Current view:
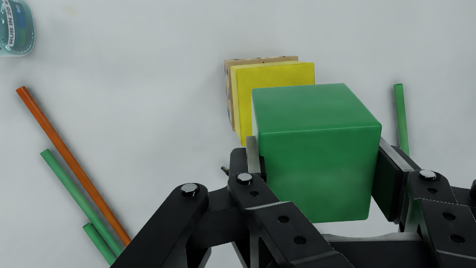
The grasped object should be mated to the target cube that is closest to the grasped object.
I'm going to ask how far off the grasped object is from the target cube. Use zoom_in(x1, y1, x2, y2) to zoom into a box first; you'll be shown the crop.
zoom_in(190, 0, 400, 210)
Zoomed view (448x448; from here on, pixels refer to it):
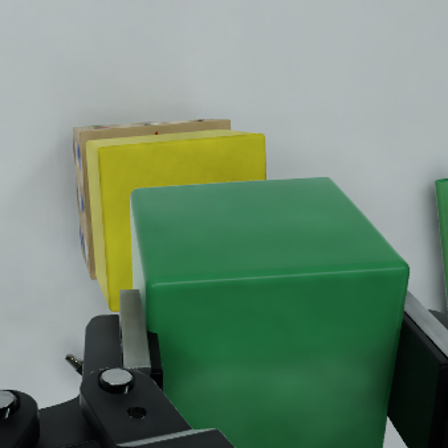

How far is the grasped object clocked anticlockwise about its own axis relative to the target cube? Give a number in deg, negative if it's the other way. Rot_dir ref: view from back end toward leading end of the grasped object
-1

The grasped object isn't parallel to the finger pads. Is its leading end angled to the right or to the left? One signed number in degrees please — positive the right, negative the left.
-2

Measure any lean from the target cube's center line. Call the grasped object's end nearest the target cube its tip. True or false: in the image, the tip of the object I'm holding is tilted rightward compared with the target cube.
True

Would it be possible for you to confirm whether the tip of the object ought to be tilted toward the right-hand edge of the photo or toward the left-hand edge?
It ought to be tilted toward the left-hand edge.

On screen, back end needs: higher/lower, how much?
Higher, 15°

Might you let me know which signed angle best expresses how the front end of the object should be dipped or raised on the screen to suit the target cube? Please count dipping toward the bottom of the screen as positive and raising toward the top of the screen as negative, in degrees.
+15°

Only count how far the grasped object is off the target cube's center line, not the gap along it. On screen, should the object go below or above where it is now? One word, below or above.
above

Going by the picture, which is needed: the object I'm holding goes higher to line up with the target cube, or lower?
higher

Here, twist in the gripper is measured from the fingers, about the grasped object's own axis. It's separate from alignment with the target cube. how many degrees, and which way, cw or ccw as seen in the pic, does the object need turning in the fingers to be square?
2° cw
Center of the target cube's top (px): (186, 224)
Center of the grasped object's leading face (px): (228, 270)
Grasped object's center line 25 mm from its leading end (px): (248, 319)
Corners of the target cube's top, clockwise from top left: (96, 146), (266, 132), (271, 298), (109, 314)
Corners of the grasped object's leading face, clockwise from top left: (129, 185), (331, 173), (315, 345), (135, 356)
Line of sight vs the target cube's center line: 14 degrees
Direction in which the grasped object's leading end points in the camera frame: [-0.03, -0.46, 0.89]

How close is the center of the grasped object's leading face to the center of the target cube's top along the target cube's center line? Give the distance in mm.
Can't tell exactly from nearly end-on: probably 24 to 47 mm. A side view would settle it.
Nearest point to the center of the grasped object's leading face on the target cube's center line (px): (213, 243)
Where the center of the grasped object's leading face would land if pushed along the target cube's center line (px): (199, 247)
